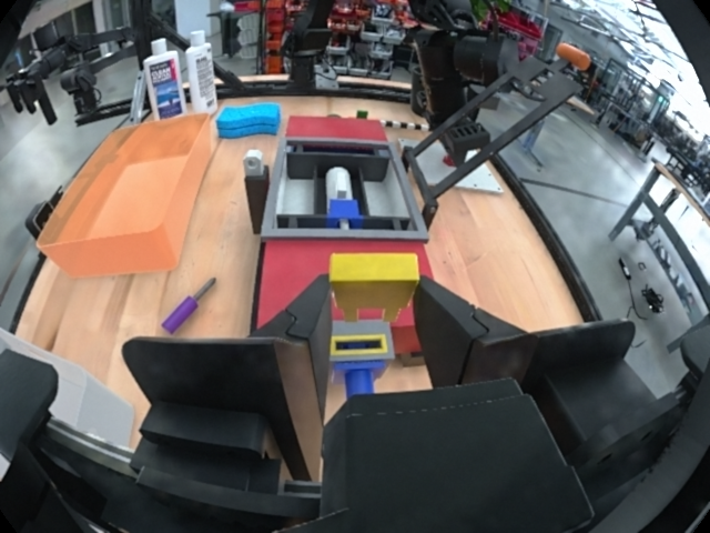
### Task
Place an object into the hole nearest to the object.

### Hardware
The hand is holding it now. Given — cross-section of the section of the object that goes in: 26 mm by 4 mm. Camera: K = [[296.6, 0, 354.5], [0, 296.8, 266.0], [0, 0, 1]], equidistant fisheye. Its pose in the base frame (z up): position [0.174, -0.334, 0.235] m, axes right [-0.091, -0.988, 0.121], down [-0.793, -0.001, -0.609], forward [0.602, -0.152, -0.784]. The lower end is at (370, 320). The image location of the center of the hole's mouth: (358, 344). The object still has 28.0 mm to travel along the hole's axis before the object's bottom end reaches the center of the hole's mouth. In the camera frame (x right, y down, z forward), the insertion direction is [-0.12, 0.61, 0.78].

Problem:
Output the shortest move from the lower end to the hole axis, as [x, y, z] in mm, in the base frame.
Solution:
[-1.7, 2.4, 0.0]
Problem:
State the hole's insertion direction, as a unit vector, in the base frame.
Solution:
[0.00, 0.00, -1.00]
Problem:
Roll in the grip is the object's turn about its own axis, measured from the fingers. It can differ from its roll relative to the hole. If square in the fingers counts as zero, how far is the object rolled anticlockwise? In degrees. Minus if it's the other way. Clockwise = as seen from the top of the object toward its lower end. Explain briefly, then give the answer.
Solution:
Across its lower end, its midline runs from (346, 320) to (393, 320)
Square in the fingers, that would run from (346, 321) to (393, 319)
So it's rolled about 2° clockwise
Answer: -2
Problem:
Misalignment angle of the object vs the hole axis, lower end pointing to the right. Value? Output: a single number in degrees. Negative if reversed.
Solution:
+5
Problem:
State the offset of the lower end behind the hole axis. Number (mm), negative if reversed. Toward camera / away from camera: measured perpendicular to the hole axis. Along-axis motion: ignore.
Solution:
+2.5
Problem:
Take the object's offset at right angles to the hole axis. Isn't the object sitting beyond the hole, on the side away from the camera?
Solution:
Yes
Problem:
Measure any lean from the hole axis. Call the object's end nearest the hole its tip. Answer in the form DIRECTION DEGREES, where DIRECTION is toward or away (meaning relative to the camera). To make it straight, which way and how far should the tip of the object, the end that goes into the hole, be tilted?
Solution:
toward 12
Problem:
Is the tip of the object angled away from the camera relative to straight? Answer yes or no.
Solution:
yes
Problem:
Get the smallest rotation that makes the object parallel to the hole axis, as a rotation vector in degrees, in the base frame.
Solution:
[9, 9, 0]
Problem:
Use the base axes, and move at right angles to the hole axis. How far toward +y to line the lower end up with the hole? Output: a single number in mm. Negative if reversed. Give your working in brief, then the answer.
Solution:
Move to the right ≈ -1.5 mm, along [-0.40, -0.92, 0.00]
Move away from the viewer ≈ -2.5 mm, along [0.92, -0.40, 0.00]
y: -1.5 × -0.92 + -2.5 × -0.4 = 2.4 mm
Answer: +2.4
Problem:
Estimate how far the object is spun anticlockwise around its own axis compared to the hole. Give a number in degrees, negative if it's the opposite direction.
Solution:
-5
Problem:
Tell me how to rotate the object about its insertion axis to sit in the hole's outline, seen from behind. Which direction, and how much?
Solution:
Counterclockwise, 5 degrees
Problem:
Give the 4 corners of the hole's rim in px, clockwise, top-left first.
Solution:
(334, 340), (381, 338), (382, 348), (335, 350)
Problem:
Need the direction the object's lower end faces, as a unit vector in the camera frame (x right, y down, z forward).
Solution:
[0.02, 0.47, 0.88]
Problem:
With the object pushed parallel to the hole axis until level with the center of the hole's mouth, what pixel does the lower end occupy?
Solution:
(362, 341)
